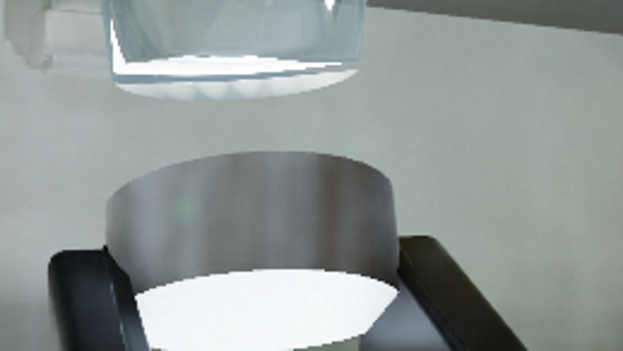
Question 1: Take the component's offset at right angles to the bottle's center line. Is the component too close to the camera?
No.

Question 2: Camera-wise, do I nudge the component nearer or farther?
nearer

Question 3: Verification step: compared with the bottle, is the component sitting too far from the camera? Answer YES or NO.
YES

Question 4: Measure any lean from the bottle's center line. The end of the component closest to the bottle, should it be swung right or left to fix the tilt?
It should be swung right.

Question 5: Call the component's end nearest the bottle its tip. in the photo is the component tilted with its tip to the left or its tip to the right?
left

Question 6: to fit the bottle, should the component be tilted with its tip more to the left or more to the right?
right

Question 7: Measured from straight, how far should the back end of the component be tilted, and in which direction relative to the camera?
11°, away from the camera

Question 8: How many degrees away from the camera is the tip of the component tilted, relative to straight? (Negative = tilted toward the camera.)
11°

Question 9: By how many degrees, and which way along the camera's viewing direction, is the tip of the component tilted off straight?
11° away from the camera

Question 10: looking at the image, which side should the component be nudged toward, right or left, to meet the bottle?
left
